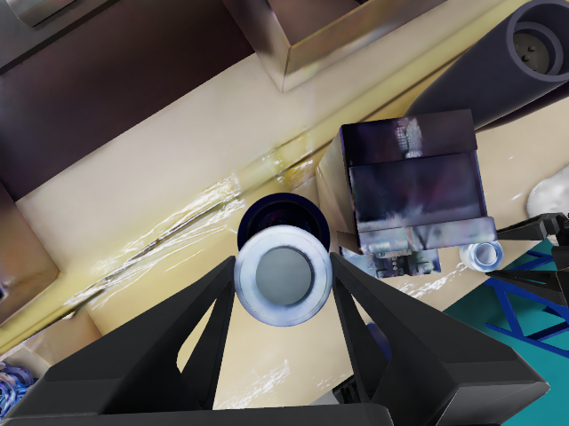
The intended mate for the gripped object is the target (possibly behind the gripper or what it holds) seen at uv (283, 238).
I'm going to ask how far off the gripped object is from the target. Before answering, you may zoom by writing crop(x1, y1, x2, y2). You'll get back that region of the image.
crop(170, 130, 400, 360)
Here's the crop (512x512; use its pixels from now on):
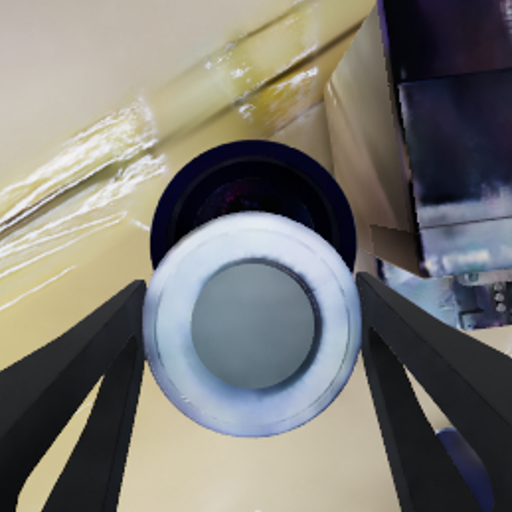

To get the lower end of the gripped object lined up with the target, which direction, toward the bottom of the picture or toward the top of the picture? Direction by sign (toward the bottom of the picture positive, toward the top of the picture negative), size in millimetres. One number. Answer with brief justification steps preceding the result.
Leading end at (252,311), target at (253,242)
Gap along the axis ≈ 21.4 mm
Pushed straight in, it lands at (252,294)
Its miss has a component of 52.1 px toward the bottom of the picture
Scale that way ≈ 2.83 px/mm
Offset = 52.1 / 2.83 = 18.4 mm
So: -18.4
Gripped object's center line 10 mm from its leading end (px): (252,321)
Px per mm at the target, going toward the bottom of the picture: 2.8
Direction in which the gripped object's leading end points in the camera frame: [-0.02, 0.04, 1.00]
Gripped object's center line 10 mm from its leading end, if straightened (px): (251,320)
